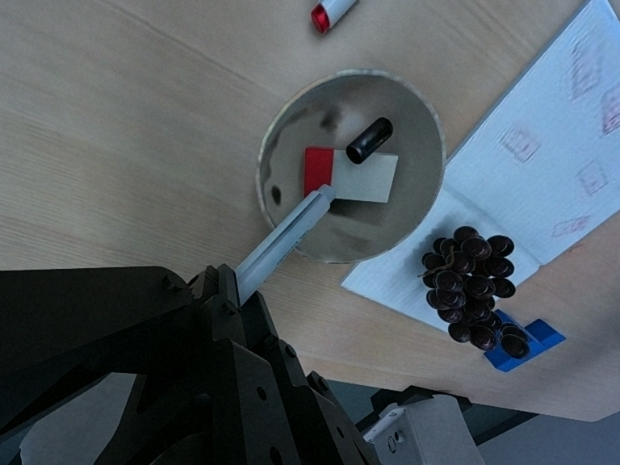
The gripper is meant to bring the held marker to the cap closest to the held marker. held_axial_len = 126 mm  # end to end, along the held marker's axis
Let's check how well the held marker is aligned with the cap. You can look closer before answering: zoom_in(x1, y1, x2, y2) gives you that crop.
zoom_in(280, 130, 420, 270)
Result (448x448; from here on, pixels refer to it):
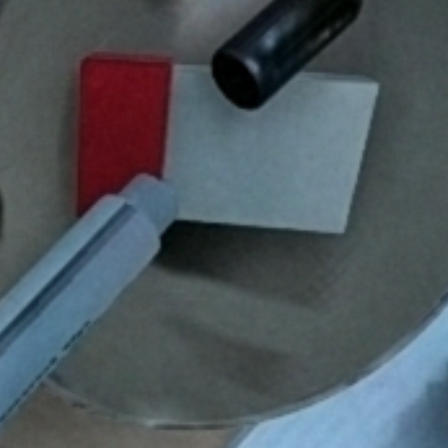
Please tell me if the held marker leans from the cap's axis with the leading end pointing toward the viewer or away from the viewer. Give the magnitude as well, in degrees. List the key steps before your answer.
If it were straight, the held marker would be seen about 69° from end-on
It's seen about 57° from end-on
Its back end leans 69 - 57 = 12° toward the viewer, so its leading end points away from the viewer
So: 12° away
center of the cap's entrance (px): (234, 82)
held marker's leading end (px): (171, 180)
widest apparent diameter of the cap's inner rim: 62 px
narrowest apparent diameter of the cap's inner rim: 33 px
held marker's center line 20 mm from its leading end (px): (108, 247)
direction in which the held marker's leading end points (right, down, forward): [0.63, -0.71, 0.32]
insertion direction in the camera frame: [0.72, -0.68, 0.13]
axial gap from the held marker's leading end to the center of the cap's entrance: 25.0 mm
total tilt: 12°
